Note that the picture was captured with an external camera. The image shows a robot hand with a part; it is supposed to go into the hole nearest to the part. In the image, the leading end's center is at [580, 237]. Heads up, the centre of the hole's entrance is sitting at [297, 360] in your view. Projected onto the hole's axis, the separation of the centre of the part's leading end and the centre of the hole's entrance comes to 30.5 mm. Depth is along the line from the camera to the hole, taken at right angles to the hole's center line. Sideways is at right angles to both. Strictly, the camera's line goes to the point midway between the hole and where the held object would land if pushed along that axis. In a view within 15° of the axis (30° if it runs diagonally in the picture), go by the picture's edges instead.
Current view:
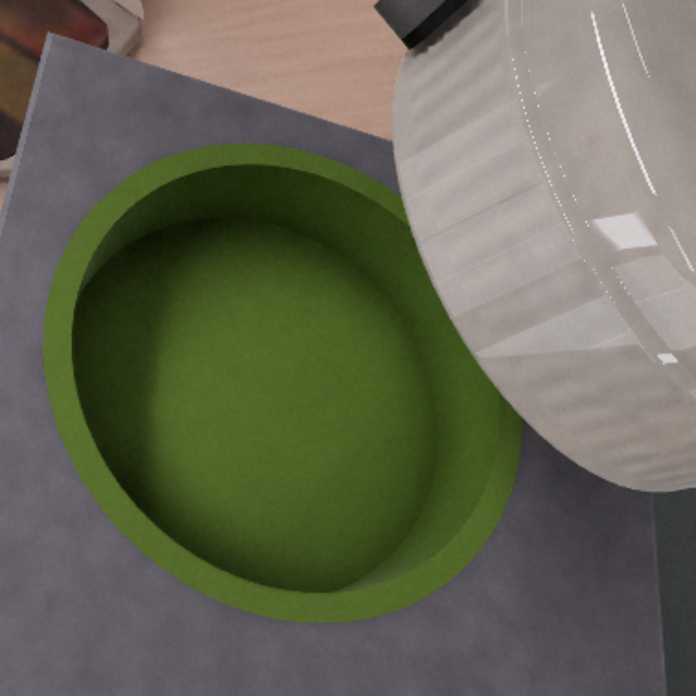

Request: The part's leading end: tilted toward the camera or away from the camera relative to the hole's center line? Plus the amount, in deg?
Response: toward, 12°
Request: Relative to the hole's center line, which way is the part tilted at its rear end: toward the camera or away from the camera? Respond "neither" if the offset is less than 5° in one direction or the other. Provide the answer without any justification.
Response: away
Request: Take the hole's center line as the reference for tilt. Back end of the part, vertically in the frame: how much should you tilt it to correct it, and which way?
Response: 9°, up
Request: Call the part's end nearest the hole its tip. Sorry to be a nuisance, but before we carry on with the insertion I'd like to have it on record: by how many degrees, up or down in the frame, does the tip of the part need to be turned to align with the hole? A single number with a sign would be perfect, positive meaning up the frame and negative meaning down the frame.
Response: -9°
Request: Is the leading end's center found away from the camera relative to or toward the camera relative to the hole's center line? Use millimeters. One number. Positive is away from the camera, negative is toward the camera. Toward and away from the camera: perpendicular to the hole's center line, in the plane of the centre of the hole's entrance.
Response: 25.8
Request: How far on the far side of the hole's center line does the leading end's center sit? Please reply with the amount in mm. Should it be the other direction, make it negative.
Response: 25.8
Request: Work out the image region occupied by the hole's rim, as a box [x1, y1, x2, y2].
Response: [73, 164, 499, 591]
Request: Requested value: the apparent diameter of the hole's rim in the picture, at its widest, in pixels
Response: 463 px
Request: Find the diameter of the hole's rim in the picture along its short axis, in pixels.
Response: 389 px
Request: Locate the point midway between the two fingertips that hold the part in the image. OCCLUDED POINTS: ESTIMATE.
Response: [596, 229]
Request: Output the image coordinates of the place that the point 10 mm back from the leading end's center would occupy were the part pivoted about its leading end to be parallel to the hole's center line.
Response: [647, 192]
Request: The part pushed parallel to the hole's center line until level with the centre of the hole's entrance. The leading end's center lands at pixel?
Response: [437, 333]
